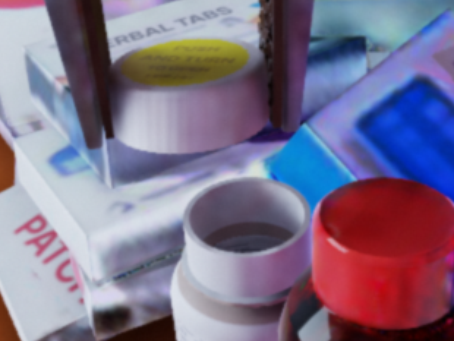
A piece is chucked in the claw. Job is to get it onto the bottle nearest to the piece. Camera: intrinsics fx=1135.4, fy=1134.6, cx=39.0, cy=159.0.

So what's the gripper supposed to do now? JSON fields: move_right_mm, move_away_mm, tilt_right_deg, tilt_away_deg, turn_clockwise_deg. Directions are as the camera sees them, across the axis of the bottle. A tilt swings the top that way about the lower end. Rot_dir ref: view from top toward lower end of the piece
{"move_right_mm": 11.1, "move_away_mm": -6.6, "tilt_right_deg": 0, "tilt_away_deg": -11, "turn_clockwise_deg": 0}
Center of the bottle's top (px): (246, 215)
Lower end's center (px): (190, 119)
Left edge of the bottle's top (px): (182, 220)
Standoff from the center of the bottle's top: 25.4 mm
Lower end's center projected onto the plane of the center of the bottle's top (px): (199, 202)
